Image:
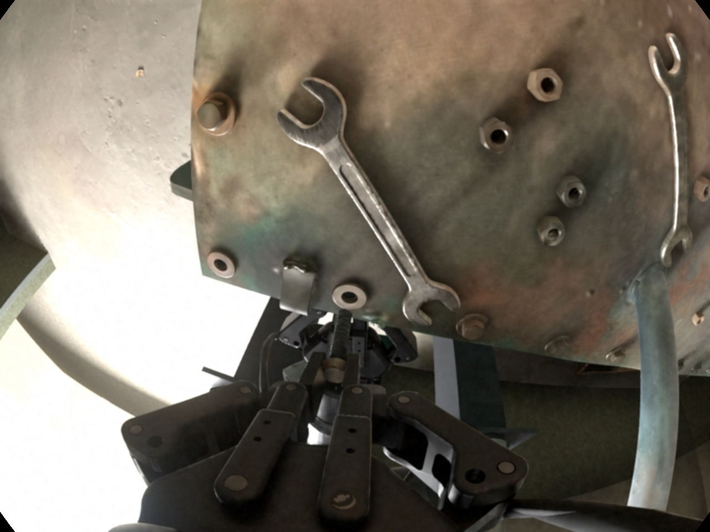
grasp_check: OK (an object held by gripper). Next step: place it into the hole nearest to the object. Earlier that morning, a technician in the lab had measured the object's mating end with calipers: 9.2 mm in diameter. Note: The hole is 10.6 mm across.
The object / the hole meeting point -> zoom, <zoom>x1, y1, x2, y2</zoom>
<zoom>290, 250, 390, 350</zoom>
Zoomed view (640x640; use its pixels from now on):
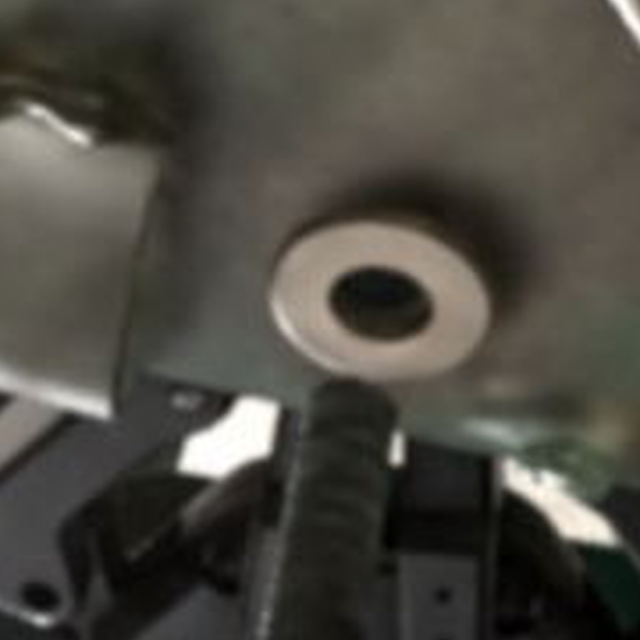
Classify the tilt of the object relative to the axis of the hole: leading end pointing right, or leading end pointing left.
Left
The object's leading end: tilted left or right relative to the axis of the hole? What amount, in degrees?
2 degrees left
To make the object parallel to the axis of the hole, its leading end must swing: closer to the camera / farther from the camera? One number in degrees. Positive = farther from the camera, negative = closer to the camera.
-2
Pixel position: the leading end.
(352,405)
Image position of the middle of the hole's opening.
(381,304)
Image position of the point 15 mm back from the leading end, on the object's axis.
(333,519)
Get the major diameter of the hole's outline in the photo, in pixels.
109
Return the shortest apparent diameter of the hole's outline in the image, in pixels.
77
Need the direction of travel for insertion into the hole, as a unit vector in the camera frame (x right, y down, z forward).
[0.13, -0.61, 0.78]
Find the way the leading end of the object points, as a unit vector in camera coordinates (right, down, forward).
[0.09, -0.58, 0.81]
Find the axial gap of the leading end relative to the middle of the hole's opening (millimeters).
14.5
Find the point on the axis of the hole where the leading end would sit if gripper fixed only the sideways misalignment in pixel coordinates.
(359,406)
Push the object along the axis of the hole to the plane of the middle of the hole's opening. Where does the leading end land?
(375,304)
